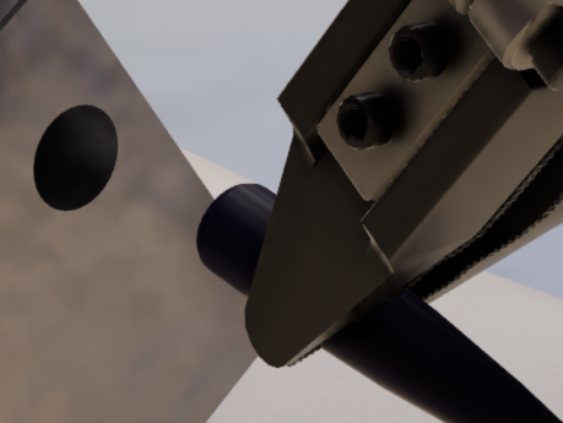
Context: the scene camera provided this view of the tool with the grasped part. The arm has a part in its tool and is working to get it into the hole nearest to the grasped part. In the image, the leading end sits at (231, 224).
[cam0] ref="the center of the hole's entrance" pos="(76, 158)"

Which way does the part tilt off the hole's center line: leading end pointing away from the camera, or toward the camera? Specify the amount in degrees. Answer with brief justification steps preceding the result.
If it were straight, the part would be seen about 48° from end-on
It's seen about 52° from end-on
Its tail end leans 52 - 48 = 4° away from the camera, so its leading end points toward the camera
=> Toward, 4 degrees
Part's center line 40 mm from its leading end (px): (488, 405)
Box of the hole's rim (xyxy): [33, 104, 117, 211]
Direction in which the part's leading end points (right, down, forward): [-0.61, -0.43, 0.66]
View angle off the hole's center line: 44 degrees
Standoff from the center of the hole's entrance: 27.1 mm
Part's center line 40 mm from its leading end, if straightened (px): (505, 337)
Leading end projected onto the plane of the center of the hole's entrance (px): (75, 159)
